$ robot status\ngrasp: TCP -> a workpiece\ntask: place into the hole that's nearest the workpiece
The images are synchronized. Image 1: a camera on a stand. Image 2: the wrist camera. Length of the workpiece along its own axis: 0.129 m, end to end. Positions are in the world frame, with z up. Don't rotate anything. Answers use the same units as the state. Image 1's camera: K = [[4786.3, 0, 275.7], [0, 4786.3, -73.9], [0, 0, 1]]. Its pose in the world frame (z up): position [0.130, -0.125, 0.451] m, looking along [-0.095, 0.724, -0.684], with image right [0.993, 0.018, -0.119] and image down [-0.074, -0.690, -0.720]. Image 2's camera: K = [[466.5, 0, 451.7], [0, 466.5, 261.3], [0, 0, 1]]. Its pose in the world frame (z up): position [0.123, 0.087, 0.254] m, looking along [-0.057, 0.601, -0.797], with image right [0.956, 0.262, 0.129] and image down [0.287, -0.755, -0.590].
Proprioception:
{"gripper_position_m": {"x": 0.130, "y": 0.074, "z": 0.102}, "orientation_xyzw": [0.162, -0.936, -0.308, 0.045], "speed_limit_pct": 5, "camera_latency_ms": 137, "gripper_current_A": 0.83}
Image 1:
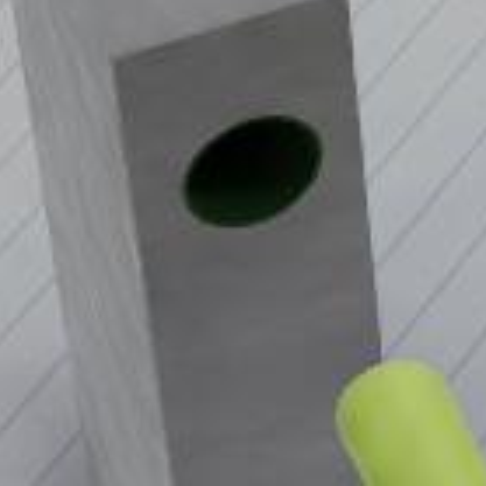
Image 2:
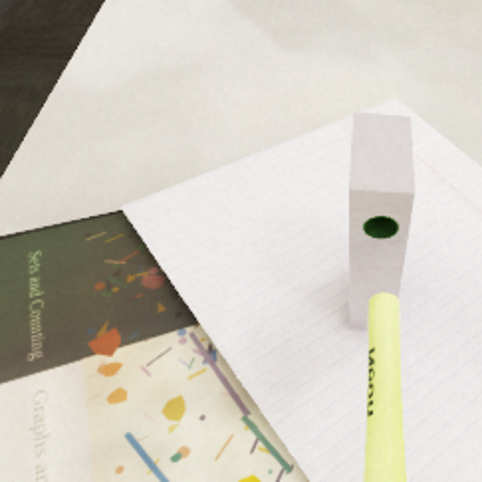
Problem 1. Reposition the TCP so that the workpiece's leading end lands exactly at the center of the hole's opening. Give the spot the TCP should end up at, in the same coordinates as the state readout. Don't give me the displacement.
{"x": 0.116, "y": 0.108, "z": 0.098}
